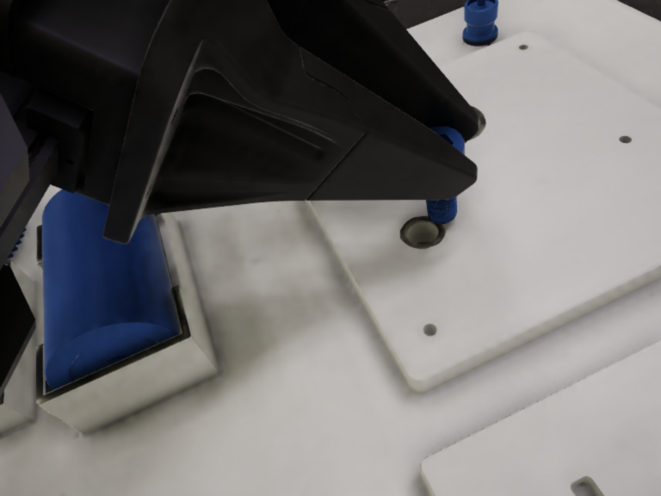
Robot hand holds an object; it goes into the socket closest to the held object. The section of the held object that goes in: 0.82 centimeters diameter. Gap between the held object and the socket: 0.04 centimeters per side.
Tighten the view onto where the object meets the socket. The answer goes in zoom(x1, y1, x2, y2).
zoom(390, 130, 530, 270)
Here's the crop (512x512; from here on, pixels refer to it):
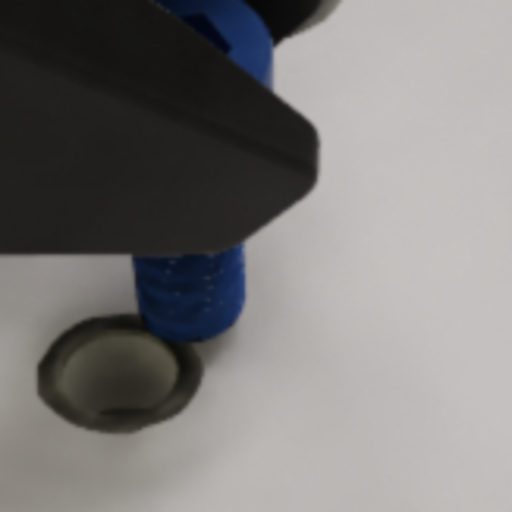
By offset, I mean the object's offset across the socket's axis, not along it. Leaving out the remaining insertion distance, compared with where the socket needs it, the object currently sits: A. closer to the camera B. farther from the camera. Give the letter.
B
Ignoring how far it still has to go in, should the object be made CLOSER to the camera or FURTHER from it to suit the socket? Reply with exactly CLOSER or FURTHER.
CLOSER
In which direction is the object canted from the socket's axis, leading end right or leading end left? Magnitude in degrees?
Right, 2°
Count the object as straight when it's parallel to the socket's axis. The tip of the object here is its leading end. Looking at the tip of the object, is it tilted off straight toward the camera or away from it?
Away
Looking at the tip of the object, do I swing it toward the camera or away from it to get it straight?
Toward
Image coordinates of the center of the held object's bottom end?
(191, 302)
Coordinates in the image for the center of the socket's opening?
(118, 371)
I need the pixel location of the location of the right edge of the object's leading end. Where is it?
(245, 297)
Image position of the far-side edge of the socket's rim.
(117, 328)
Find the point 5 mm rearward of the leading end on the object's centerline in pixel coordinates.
(188, 263)
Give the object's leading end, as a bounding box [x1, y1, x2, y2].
[138, 260, 245, 345]
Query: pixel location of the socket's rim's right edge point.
(178, 367)
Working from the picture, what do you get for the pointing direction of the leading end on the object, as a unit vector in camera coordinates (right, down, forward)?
[0.22, 0.54, 0.81]
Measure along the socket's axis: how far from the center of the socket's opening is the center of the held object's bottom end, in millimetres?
2.3 mm
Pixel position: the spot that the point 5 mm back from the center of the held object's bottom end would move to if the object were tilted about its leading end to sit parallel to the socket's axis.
(189, 257)
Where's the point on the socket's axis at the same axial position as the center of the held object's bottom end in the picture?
(117, 351)
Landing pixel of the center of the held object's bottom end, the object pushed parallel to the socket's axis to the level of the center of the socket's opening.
(191, 322)
